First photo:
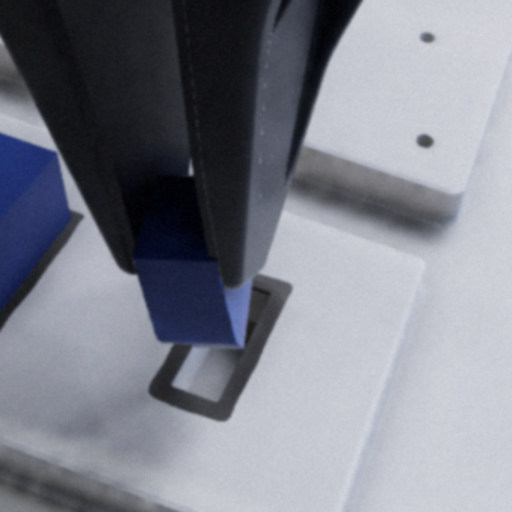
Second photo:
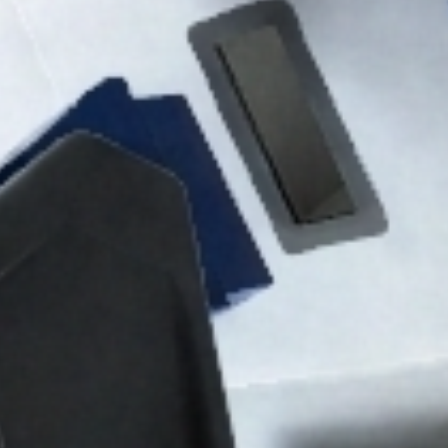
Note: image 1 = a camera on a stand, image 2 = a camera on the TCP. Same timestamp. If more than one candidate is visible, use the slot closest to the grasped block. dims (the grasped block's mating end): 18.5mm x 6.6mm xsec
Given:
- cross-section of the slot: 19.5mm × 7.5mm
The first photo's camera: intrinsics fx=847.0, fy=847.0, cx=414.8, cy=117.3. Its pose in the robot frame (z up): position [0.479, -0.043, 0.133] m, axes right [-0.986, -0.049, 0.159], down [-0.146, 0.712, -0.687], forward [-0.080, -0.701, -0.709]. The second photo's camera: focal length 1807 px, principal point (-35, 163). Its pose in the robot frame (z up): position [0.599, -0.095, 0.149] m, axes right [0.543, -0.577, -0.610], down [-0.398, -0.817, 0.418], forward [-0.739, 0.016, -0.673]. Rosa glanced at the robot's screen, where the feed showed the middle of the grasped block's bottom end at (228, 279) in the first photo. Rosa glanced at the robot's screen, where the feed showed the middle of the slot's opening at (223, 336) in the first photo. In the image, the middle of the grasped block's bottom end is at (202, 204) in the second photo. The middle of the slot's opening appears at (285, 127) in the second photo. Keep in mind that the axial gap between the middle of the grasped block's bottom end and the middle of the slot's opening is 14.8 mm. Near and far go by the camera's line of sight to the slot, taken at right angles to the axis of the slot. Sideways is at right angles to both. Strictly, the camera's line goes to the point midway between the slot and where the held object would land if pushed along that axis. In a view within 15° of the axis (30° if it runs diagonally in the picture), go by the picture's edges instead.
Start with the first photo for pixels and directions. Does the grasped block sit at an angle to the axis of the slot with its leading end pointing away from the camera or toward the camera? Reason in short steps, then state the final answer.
Leading end at (228, 279)
20 mm back along its center line: (193, 233)
If it were straight, that would be at (228, 188)
The difference has a component of 38.0 px toward the camera
At about 6.75 px/mm, that's 38.0 / 6.75 = 5.6 mm
Its back end leans asin(5.6 / 20) = 16° that way, so its leading end points away from the camera
Final answer: Away
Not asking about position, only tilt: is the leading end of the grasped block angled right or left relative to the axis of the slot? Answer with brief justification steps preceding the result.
Leading end at (228, 279)
20 mm back along its center line: (193, 233)
If it were straight, that would be at (228, 188)
The difference has a component of 34.9 px left
At about 8.68 px/mm, that's 34.9 / 8.68 = 4.0 mm
Its back end leans asin(4.0 / 20) = 12° that way, so its leading end points right
Final answer: Right
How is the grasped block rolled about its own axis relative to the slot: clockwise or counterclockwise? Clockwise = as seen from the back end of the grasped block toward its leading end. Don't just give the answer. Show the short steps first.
Across its leading end, its midline runs from (204, 279) to (252, 280)
Matched to the slot, that would run from (206, 272) to (250, 287)
So it's rolled about 16° counterclockwise
Final answer: Counterclockwise
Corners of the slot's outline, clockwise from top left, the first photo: (228, 277), (273, 292), (218, 403), (168, 385)
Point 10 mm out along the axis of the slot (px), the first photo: (223, 301)
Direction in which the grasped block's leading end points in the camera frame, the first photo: [0.01, 0.44, 0.90]
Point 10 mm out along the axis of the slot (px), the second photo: (230, 173)
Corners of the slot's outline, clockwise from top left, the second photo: (211, 43), (274, 23), (359, 213), (295, 227)
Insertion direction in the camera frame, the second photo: [0.61, -0.42, 0.67]
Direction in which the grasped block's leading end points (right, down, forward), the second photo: [0.68, -0.08, 0.73]
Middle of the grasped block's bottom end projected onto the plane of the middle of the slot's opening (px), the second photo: (284, 135)
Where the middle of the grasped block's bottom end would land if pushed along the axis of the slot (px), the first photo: (228, 334)
